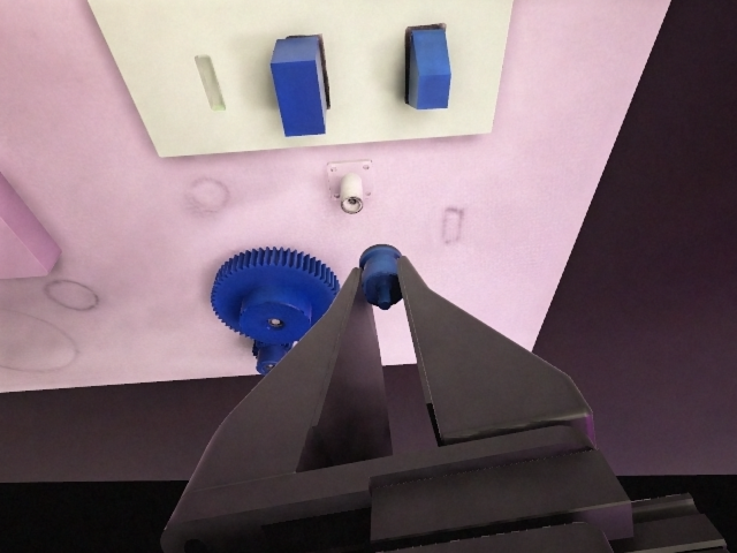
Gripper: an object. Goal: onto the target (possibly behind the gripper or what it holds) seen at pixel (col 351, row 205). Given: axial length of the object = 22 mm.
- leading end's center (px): (381, 262)
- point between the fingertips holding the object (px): (386, 278)
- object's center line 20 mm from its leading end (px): (384, 301)
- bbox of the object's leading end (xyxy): [359, 243, 403, 280]
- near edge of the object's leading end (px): (380, 242)
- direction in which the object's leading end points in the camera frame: [-0.02, -0.58, 0.81]
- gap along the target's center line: 31 mm
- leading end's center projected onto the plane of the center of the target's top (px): (375, 202)
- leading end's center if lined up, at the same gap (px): (353, 265)
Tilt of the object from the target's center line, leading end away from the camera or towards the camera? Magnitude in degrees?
away, 11°
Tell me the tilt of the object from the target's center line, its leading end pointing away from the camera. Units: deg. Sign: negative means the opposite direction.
+11
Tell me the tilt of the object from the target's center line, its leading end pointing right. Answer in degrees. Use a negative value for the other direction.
+1
